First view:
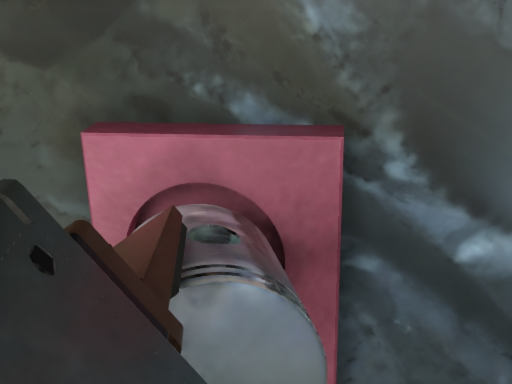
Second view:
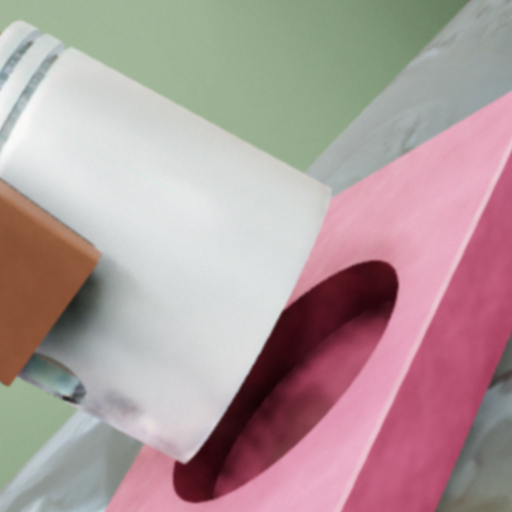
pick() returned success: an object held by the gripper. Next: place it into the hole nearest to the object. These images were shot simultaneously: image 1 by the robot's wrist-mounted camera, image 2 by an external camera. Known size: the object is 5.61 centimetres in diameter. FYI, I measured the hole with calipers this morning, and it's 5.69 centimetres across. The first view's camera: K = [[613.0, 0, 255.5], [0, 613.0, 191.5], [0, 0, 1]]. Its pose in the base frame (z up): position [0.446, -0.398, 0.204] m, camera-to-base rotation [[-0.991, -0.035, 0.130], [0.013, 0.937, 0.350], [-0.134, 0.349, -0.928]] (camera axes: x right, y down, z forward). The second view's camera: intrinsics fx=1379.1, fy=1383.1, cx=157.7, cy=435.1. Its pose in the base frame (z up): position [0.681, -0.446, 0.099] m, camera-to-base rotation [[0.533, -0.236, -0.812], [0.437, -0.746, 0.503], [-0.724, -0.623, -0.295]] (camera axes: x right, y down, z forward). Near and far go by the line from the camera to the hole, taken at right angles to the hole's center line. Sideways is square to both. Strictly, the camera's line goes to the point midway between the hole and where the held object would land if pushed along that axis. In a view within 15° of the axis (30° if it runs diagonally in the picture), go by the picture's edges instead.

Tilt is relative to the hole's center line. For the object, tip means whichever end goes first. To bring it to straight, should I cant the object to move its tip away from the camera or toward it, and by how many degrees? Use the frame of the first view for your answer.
Tip toward the camera, 12°

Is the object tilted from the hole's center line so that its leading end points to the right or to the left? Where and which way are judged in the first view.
Left

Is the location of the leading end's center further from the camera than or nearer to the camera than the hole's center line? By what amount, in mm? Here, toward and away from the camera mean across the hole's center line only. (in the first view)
4 mm further

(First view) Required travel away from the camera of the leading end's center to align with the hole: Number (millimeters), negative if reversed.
-4
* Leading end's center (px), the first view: (196, 283)
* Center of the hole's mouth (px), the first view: (203, 259)
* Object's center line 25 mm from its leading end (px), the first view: (202, 317)
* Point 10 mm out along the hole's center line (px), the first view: (197, 272)
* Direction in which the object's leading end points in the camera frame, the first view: [-0.17, -0.27, 0.95]
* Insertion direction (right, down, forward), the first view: [0.13, -0.35, 0.93]
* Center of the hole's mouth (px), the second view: (280, 378)
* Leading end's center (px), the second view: (254, 326)
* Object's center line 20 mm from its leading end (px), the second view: (157, 274)
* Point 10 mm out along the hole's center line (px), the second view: (241, 343)
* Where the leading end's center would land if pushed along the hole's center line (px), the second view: (291, 361)
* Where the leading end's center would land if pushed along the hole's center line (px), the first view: (202, 270)
